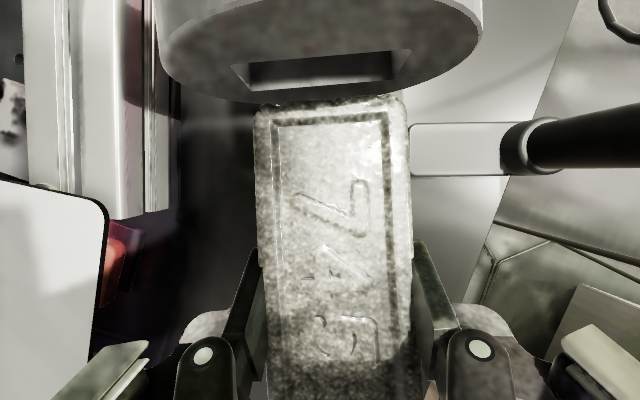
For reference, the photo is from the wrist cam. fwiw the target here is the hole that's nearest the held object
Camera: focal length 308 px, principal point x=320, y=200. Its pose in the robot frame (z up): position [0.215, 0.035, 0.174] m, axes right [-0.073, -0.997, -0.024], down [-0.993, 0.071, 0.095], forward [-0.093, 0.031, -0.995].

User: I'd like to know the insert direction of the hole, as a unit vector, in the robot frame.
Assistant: [1.00, 0.00, 0.00]

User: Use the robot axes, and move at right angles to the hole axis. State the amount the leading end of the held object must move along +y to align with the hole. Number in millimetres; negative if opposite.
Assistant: 2

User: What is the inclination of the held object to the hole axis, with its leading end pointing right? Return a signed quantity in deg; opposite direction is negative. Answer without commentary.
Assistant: 1

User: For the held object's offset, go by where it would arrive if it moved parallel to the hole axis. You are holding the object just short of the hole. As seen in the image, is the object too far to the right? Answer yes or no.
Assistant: Yes

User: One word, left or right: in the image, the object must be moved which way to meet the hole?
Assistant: left

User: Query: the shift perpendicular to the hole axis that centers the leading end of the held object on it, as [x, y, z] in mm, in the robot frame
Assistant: [0.0, 1.8, 12.3]

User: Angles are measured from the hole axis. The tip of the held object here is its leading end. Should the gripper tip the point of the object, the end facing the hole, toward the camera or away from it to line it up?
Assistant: Toward the camera

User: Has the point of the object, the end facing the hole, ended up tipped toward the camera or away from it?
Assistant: Away from it

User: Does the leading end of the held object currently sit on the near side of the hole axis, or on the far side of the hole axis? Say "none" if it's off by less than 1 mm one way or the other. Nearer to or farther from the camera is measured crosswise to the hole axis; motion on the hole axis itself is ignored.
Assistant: far side

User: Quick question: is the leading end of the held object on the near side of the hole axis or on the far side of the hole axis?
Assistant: far side

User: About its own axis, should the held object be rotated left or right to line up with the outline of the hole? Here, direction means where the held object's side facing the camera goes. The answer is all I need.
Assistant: right

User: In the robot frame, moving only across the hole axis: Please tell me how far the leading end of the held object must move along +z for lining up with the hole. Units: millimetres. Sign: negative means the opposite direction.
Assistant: 12

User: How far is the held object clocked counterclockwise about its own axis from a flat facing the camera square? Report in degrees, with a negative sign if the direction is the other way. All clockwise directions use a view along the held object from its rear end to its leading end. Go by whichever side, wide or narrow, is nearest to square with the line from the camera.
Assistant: 2

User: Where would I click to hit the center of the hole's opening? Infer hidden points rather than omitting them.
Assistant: x=320, y=73

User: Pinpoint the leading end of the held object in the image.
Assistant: x=328, y=107

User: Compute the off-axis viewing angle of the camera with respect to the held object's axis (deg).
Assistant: 72

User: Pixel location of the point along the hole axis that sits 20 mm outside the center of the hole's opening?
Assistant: x=325, y=136

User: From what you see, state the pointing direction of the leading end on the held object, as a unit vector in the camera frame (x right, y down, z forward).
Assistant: [-0.06, -1.00, 0.02]

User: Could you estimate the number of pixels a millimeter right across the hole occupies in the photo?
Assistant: 3.1

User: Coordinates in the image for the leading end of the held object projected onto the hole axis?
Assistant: x=322, y=99

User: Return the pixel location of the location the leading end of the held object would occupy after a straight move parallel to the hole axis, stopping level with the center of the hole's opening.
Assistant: x=326, y=83
